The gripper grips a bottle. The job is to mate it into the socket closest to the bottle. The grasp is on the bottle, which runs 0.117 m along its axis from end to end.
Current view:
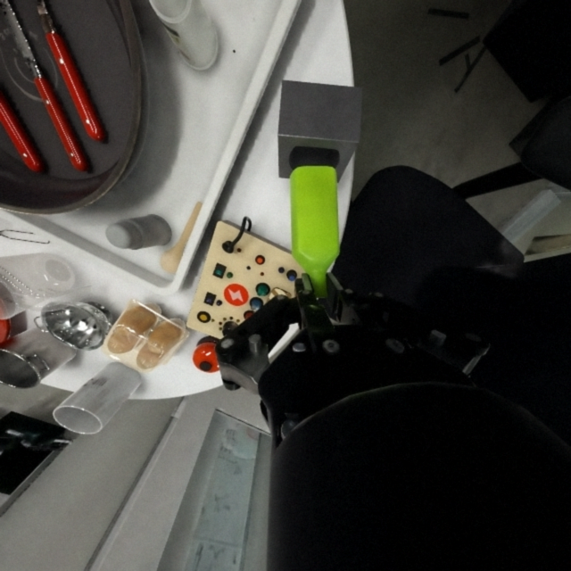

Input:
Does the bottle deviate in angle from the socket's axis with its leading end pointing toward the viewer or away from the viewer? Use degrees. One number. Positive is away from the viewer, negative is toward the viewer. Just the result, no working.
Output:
1.1
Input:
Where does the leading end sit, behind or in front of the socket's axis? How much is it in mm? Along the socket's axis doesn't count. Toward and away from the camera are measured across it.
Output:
0.2 mm in front
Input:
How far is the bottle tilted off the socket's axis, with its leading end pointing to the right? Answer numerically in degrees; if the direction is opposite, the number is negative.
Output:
-5.7
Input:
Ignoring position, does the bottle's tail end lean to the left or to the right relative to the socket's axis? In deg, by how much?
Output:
5.7 degrees right
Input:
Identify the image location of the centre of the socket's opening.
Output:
(313, 161)
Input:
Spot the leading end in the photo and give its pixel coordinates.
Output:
(312, 177)
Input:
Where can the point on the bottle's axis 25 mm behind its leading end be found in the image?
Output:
(313, 201)
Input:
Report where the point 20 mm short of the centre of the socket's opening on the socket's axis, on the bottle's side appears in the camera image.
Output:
(312, 180)
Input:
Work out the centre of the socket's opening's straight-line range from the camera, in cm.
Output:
21.4 cm
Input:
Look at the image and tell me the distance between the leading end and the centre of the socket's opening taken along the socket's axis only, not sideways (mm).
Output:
16.3
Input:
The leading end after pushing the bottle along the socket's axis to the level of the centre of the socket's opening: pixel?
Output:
(313, 161)
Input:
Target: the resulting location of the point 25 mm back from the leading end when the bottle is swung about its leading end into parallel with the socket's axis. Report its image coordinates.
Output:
(310, 202)
